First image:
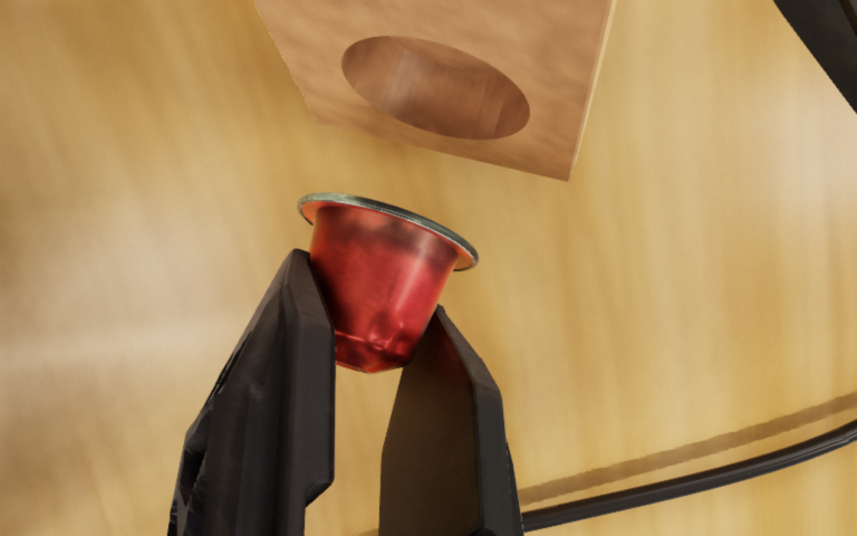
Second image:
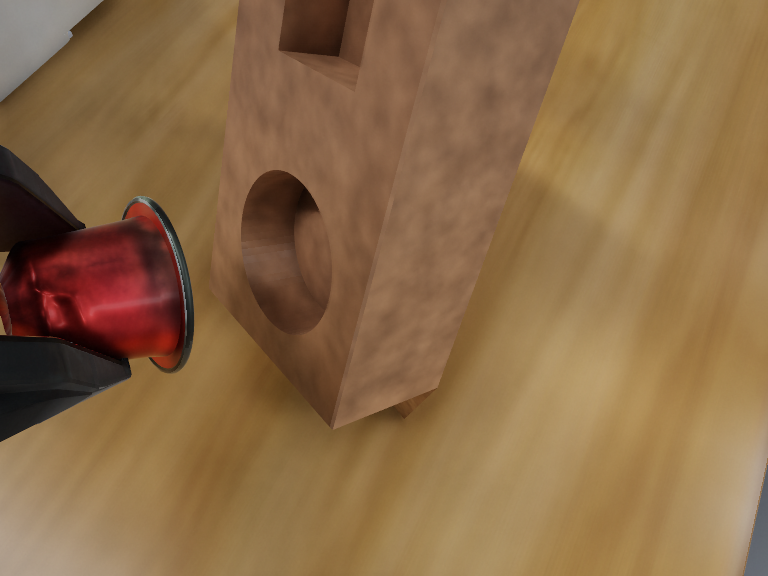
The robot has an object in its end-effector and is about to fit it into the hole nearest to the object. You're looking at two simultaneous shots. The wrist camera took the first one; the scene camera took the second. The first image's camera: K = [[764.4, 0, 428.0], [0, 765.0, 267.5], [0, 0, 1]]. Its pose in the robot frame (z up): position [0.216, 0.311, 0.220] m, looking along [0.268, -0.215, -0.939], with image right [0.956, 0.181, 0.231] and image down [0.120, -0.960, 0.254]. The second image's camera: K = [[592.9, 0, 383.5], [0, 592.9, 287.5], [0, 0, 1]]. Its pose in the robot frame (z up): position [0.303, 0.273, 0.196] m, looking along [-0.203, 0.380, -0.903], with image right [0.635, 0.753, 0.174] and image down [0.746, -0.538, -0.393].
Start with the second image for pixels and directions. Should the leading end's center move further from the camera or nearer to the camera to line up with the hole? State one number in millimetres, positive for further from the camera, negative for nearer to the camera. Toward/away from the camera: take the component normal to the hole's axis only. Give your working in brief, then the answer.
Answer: The second image: leading end at [157, 285], hole at [282, 254]
The first image: leading end at [389, 230], hole at [434, 93]
Let g be the gap along the axis, d the offset away from the second image's camera, and s the offset downward in the second image
s ≈ 2.5 mm
In the second image it looks 26.3 mm out along the axis: 0.86 g + 0.52 d - 0.01 s = 26.3
In the first image it looks -0.4 mm across the axis (right is positive): -0.68 d + 0.74 s = -0.4
Solving: g = 28.6 mm, d = 3.3 mm
Answer: -3.3
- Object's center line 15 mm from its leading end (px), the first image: [365, 302]
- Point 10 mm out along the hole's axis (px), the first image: [420, 138]
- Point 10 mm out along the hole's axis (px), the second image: [243, 260]
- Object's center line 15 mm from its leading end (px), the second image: [79, 298]
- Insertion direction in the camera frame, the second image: [0.75, -0.17, 0.64]
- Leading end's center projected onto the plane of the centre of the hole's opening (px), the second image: [276, 265]
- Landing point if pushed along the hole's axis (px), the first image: [430, 101]
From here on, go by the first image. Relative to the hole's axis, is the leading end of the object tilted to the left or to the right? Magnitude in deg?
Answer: 0 deg
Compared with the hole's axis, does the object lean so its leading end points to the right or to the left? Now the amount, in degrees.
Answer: 0 deg
